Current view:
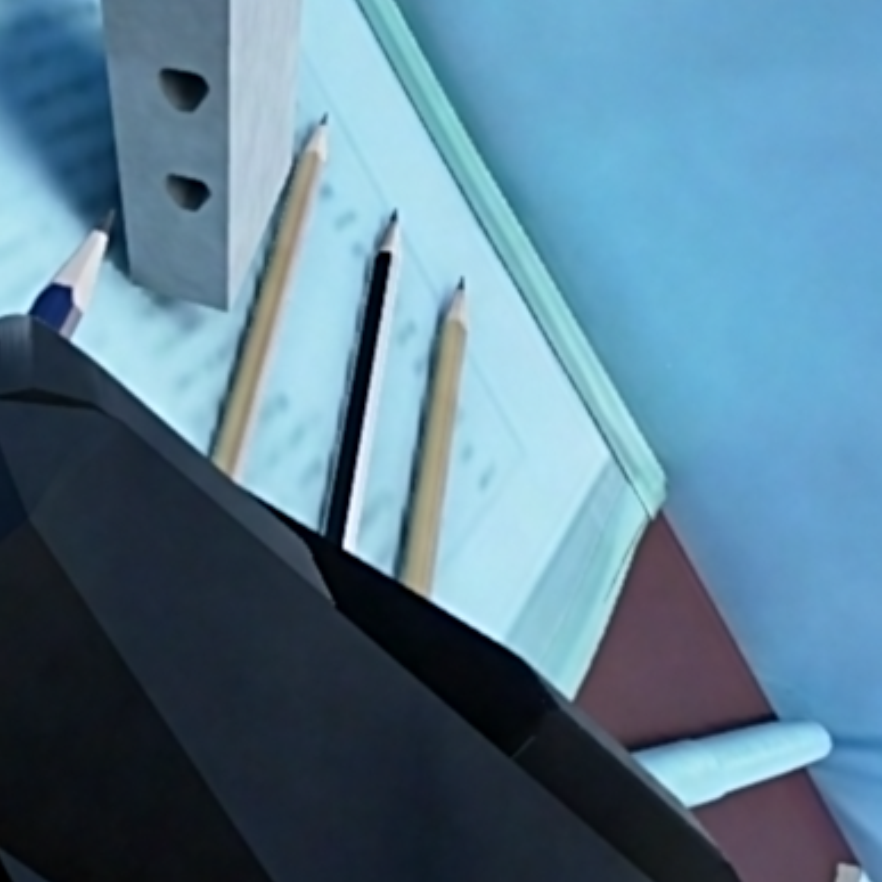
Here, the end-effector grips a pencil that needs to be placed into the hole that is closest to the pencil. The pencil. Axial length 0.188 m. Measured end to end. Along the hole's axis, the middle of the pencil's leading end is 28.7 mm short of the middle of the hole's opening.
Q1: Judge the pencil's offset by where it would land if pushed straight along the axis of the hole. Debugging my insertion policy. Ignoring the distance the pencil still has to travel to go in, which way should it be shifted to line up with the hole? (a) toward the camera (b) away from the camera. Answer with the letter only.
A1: a
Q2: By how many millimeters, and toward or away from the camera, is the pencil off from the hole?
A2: 2 mm away from the camera.
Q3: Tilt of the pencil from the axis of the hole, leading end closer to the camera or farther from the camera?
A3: farther
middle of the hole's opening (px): [182, 89]
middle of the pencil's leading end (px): [113, 209]
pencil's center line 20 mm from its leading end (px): [61, 306]
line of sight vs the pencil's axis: 48.8°
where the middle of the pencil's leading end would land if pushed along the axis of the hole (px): [179, 95]
